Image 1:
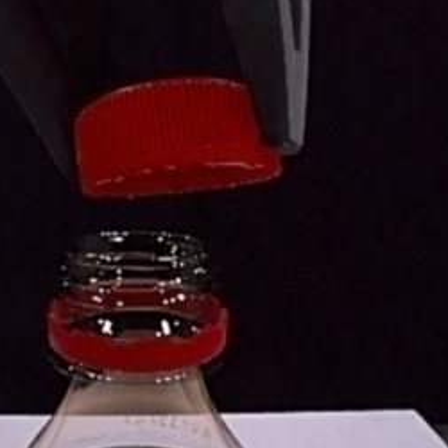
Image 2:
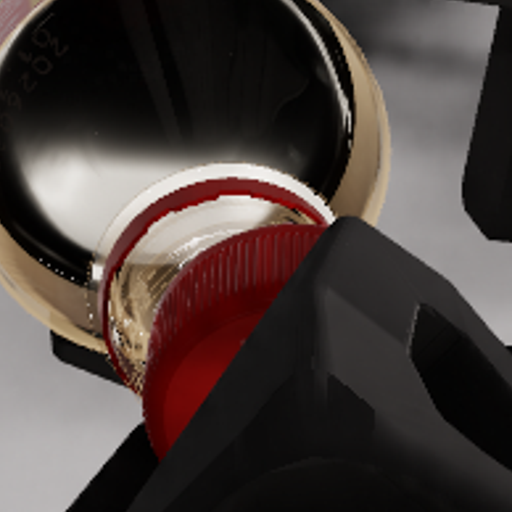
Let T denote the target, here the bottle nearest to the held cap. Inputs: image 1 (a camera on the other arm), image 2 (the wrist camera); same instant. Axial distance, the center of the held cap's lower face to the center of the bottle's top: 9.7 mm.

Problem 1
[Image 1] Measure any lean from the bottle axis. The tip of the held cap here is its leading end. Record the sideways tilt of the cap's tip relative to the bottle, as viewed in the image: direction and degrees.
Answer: Right, 8°
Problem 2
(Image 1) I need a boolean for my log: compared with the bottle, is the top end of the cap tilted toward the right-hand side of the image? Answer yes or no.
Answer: no
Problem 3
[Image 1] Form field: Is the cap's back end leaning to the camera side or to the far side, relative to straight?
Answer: The back end leans 9° to the far side.
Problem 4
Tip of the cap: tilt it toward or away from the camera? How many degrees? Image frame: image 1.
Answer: Away, 9°
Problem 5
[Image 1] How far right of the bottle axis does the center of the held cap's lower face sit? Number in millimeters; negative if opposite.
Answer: +6.6
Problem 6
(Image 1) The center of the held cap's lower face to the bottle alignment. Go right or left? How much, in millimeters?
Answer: left, 6.6 mm
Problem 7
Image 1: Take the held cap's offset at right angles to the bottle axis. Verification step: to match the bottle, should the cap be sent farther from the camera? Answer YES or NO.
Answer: YES
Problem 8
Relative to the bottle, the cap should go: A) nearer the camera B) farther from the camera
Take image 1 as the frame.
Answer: B
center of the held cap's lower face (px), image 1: [182, 184]
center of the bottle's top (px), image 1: [138, 242]
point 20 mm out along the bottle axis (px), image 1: [139, 118]
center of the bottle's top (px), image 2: [246, 356]
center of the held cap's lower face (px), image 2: [295, 346]
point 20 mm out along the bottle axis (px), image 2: [278, 452]
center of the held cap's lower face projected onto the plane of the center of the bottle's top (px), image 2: [278, 304]
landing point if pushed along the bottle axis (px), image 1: [180, 245]
